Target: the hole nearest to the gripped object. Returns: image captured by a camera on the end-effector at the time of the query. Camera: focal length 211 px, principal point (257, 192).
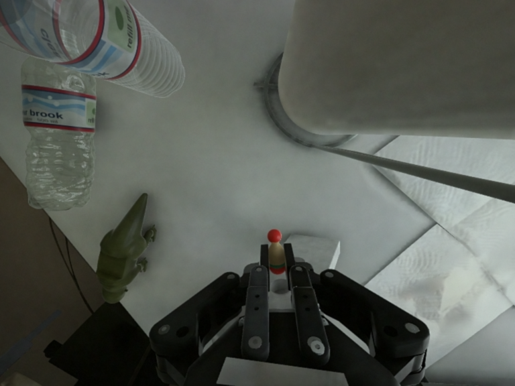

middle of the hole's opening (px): (280, 286)
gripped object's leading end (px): (277, 270)
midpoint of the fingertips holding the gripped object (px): (276, 252)
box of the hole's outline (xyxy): [269, 278, 291, 294]
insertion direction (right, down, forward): [0.12, 0.96, 0.26]
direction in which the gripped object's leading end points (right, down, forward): [0.11, 0.95, 0.28]
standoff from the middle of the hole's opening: 23.0 mm
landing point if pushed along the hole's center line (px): (280, 292)
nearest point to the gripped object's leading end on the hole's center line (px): (278, 264)
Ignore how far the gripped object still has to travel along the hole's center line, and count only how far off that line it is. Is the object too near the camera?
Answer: Yes
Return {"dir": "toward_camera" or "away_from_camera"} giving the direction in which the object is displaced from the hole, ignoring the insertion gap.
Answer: {"dir": "toward_camera"}
